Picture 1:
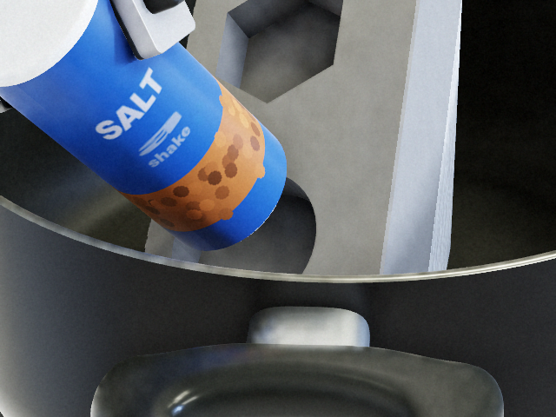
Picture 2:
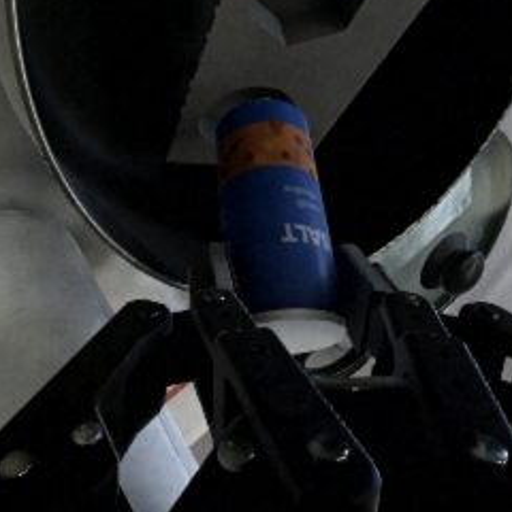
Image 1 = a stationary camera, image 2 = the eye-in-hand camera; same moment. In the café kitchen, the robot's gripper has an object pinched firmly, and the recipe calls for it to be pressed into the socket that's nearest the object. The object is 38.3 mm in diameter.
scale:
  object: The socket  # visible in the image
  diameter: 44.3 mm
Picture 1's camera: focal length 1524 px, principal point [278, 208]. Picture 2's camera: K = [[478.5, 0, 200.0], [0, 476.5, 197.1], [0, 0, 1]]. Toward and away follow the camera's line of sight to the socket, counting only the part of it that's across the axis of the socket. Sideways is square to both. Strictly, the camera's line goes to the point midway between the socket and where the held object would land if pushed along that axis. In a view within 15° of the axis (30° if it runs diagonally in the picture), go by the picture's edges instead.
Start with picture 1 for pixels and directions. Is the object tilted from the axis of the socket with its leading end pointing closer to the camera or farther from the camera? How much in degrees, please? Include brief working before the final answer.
If it were straight, the object would be seen about 38° from end-on
It's seen about 44° from end-on
Its back end leans 44 - 38 = 6° farther from the camera, so its leading end points closer to the camera
Final answer: closer, 6 degrees
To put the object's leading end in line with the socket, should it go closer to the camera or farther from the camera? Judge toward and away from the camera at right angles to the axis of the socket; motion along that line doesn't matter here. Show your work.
Picture 1: leading end at [227, 188], socket at [242, 242]
Picture 2: leading end at [260, 130], socket at [247, 121]
Let g be the gap along the axis, d the offset away from picture 1's camera, and s the offset downward in picture 1
s ≈ -7.5 mm
In picture 1 it looks 13.1 mm out along the axis: 0.6 g + 0.8 d + 0.01 s = 13.1
In picture 2 it looks 5.2 mm out along the axis: 0.79 g - 0.57 d + 0.23 s = 5.2
Solving: g = 13.4 mm, d = 6.4 mm
Final answer: closer
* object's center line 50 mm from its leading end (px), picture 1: [121, 94]
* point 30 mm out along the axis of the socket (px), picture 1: [193, 195]
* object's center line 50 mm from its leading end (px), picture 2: [273, 233]
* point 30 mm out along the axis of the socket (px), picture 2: [259, 176]
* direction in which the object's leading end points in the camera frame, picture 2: [-0.02, -0.83, 0.55]
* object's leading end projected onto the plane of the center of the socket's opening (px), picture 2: [255, 106]
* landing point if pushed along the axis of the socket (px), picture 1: [248, 210]
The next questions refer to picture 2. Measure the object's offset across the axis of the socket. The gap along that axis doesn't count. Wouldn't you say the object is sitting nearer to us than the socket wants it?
Yes
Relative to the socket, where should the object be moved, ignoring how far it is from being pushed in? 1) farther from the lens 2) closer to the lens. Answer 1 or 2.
1
